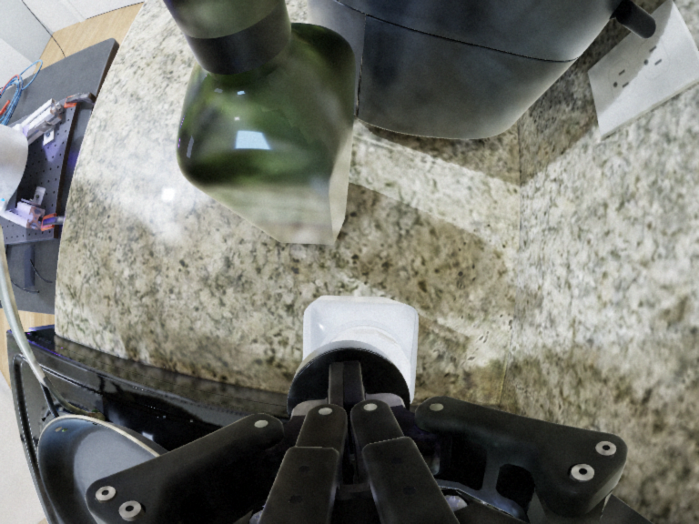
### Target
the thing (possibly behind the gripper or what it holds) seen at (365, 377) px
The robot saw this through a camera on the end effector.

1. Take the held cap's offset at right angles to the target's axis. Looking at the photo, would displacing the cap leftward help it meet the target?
No
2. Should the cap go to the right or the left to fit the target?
It should go to the right.
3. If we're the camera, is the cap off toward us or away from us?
away from us
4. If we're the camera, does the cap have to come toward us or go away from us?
toward us
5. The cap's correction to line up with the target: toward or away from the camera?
Toward
